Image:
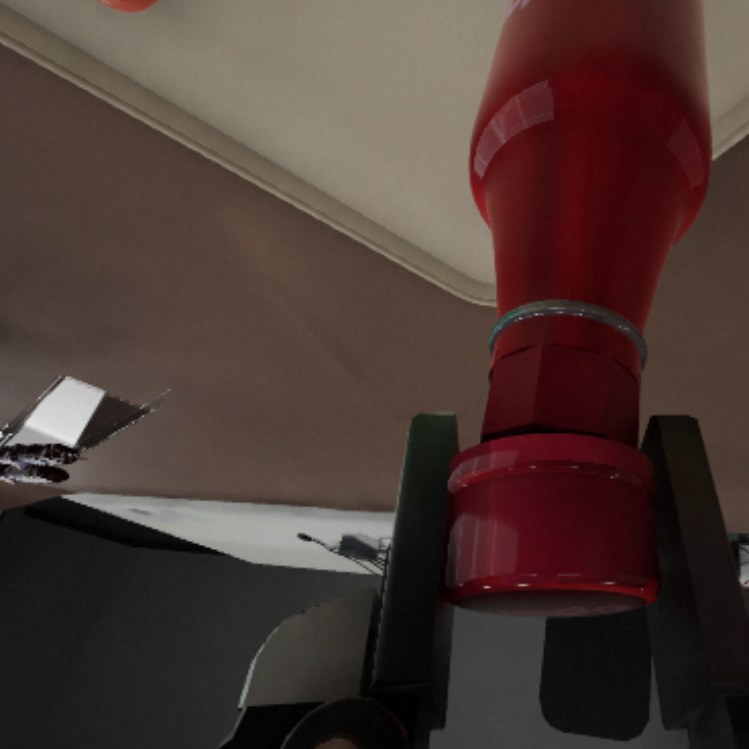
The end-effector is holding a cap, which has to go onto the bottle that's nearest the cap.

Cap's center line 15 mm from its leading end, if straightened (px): (536, 585)
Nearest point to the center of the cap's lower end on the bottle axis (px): (553, 480)
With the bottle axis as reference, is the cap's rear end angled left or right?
Right
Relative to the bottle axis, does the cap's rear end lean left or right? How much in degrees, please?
Right, 7°
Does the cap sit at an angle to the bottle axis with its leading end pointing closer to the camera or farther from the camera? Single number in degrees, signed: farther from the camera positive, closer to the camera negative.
0
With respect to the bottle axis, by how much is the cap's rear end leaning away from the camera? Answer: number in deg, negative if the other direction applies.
0
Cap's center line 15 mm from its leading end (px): (550, 585)
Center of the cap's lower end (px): (549, 476)
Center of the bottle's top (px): (555, 459)
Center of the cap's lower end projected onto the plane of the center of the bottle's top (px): (551, 455)
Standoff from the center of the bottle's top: 3.3 mm
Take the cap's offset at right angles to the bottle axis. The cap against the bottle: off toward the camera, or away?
toward the camera
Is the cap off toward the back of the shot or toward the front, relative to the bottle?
Toward the front
